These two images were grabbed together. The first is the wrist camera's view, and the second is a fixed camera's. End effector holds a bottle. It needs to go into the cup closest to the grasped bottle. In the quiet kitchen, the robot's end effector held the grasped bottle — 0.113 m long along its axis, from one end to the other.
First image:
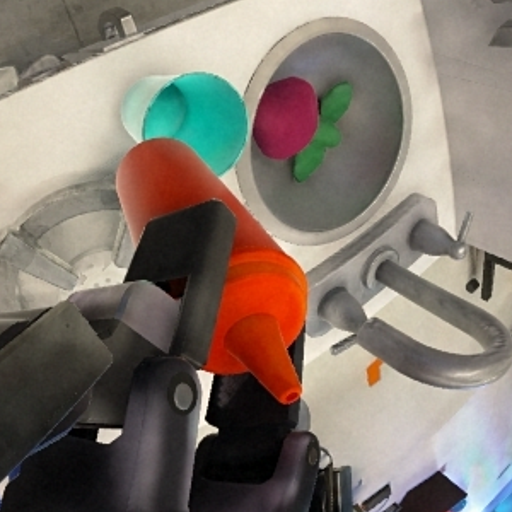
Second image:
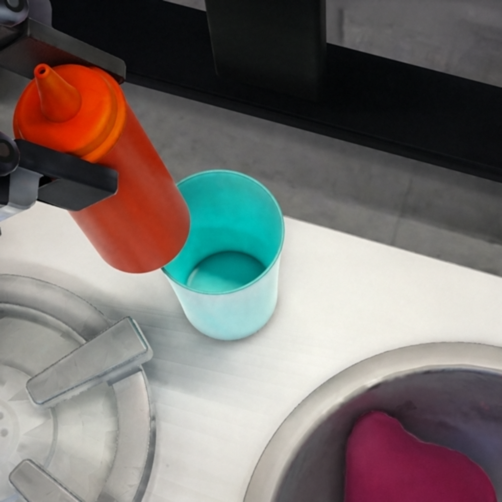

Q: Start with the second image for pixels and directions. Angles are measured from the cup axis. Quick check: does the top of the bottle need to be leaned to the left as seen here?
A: No.

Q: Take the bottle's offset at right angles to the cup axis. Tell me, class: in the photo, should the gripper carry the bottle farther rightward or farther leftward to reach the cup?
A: It should carry it farther rightward.
